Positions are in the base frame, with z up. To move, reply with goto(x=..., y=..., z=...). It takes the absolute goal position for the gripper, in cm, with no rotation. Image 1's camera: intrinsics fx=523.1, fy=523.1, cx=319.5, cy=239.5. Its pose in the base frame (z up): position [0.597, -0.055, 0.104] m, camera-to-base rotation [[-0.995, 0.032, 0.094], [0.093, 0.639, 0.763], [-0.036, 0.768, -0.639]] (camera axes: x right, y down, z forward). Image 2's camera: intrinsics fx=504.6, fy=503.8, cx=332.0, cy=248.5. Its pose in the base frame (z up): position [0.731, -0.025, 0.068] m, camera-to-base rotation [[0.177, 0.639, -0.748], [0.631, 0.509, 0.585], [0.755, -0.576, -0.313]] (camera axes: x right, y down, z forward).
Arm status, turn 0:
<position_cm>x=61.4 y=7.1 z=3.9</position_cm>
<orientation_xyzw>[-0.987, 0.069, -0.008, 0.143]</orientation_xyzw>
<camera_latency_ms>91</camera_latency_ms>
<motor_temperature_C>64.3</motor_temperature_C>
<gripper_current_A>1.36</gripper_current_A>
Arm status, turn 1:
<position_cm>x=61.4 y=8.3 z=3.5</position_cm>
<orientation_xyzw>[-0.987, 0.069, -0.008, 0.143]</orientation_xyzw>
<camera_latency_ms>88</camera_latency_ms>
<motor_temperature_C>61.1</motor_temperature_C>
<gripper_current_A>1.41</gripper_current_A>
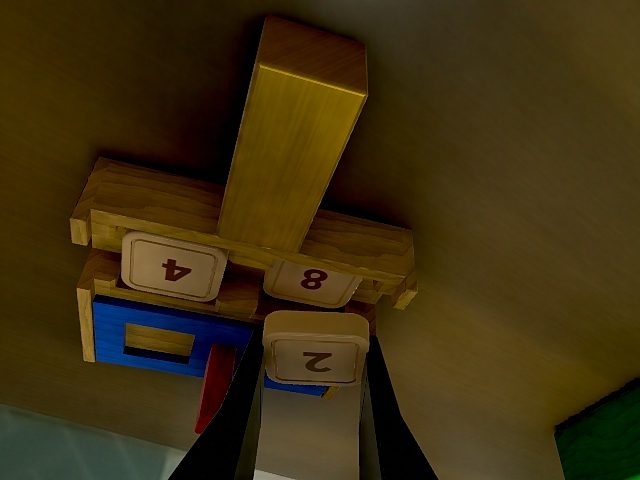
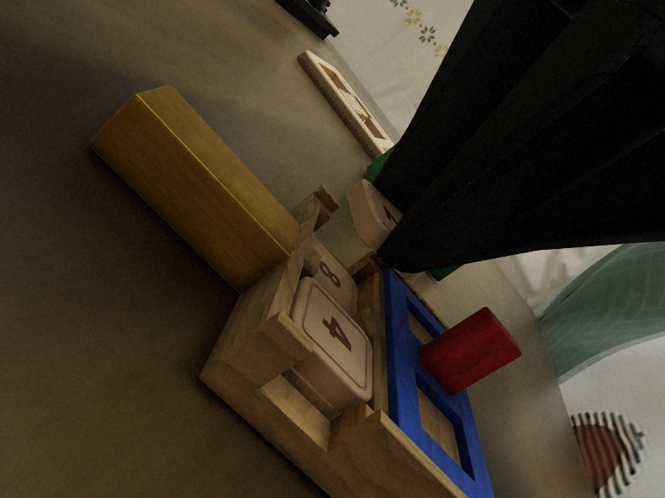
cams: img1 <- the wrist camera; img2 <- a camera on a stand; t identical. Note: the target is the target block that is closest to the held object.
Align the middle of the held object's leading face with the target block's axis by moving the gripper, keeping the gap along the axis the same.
goto(x=61.6, y=8.3, z=3.5)
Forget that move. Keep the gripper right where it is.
goto(x=61.4, y=8.3, z=3.5)
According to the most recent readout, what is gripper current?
1.41 A
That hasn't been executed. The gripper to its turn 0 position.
goto(x=61.4, y=7.1, z=3.9)
